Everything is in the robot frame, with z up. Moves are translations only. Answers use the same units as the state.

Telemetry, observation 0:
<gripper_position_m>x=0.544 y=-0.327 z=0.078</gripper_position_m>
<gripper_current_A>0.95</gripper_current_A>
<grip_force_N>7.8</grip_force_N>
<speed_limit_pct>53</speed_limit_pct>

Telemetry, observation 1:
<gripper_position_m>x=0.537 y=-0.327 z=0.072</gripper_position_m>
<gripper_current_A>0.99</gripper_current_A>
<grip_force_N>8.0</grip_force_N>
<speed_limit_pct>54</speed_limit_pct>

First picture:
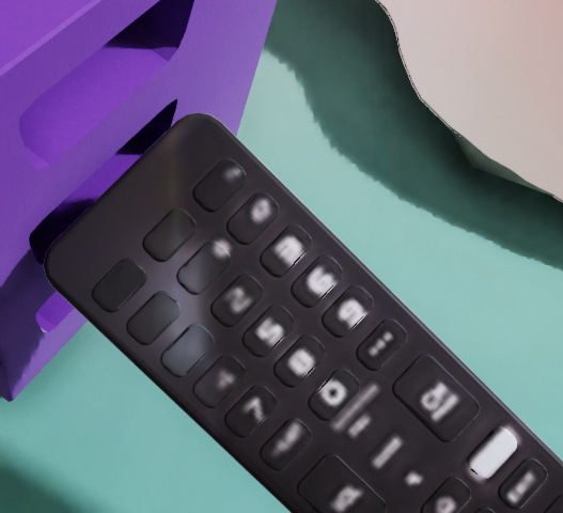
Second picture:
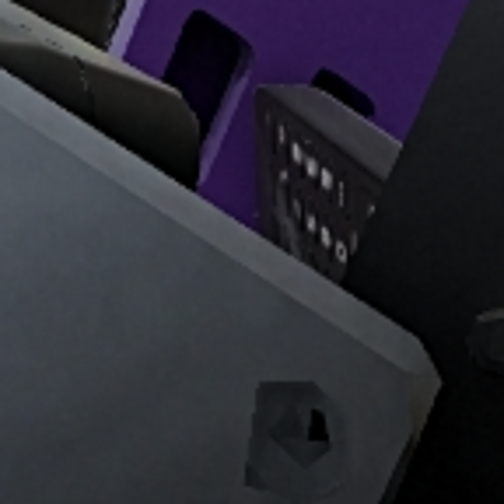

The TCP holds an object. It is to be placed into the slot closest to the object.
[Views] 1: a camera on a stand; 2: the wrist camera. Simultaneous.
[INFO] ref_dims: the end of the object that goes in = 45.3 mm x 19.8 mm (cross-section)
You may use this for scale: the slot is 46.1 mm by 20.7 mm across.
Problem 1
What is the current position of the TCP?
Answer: x=0.537 y=-0.327 z=0.072
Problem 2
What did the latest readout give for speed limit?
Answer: 54%
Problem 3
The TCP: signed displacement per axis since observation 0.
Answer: x=-0.007 y=0.000 z=-0.006
